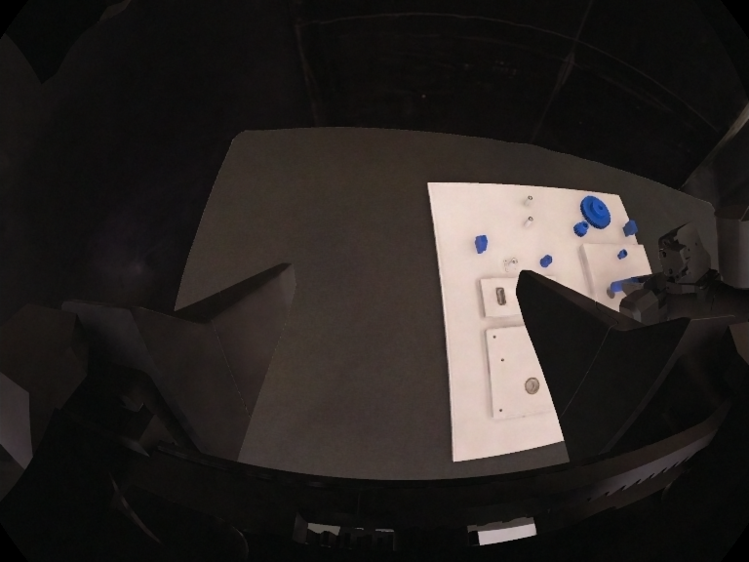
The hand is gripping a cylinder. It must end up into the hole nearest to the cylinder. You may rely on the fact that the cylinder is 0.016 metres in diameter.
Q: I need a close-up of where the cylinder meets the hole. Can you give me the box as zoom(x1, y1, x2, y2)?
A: zoom(550, 240, 650, 340)
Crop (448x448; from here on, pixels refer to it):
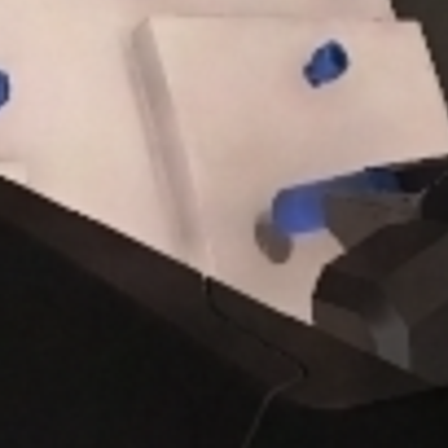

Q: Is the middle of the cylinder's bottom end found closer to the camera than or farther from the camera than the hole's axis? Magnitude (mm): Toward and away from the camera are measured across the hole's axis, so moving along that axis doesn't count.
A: Closer, 0.5 mm

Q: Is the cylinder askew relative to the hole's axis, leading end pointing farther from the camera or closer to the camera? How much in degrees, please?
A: Hard to tell from this view: somewhere between 1° farther and 33° farther. A closer look or another angle would help.

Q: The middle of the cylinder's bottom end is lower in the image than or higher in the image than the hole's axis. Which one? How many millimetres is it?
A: Higher, 5.4 mm

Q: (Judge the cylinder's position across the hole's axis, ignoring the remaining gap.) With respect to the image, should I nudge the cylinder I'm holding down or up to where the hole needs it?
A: down

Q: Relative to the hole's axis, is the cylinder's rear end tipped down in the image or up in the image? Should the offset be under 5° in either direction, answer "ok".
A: Down

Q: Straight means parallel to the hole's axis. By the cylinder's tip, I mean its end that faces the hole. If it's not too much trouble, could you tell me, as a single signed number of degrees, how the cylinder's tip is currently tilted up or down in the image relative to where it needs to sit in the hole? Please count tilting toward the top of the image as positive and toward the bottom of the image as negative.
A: +12°

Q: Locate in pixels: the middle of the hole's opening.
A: (274, 238)

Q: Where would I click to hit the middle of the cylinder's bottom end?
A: (287, 212)

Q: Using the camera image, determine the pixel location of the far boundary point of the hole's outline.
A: (289, 229)

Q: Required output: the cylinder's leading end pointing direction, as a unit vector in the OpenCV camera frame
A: [0.05, 0.13, 0.99]

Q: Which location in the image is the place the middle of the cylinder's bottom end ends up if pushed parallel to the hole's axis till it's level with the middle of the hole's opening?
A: (266, 224)

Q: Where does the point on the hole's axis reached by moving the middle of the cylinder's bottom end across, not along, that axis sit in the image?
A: (295, 226)

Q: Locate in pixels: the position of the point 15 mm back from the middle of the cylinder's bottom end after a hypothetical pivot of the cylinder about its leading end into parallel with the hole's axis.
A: (315, 196)
